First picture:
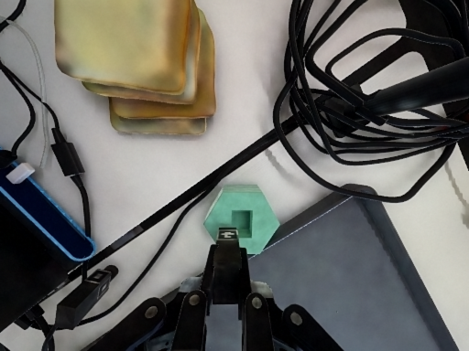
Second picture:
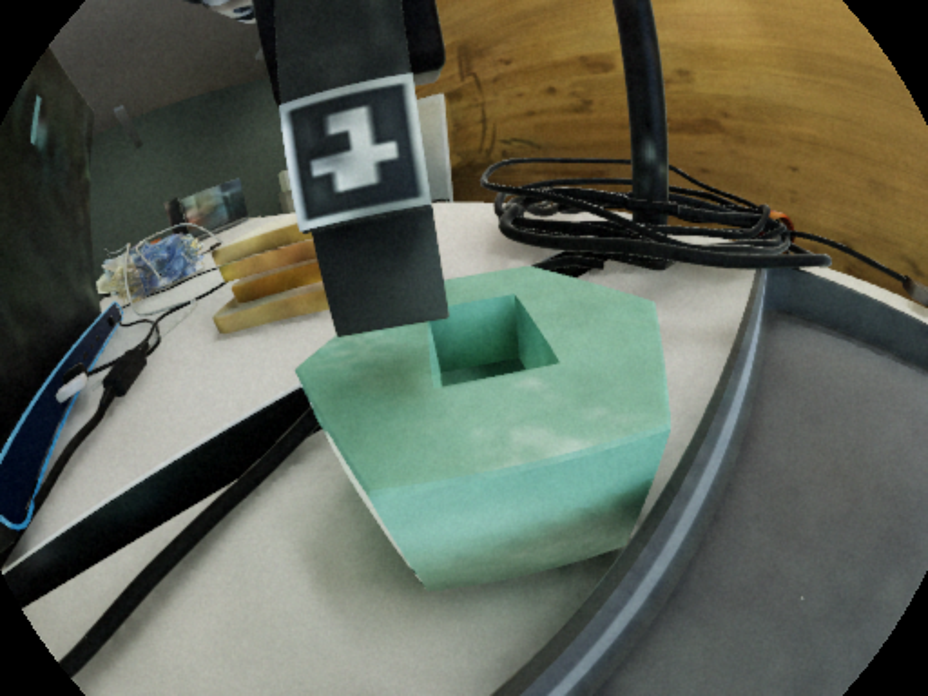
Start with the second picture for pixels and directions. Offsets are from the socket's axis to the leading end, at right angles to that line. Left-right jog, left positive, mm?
-16.6 mm
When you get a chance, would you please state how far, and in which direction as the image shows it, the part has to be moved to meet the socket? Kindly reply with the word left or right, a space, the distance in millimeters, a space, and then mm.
right 16.6 mm
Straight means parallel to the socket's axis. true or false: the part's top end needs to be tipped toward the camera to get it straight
true
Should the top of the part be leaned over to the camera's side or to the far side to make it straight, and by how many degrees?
To the camera's side, 6 degrees.
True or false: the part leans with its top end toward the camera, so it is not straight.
False
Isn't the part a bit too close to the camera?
Yes
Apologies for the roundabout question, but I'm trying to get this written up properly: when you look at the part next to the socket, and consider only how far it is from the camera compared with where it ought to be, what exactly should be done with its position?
Move it farther from the camera
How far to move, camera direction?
7.1 mm away from the camera.
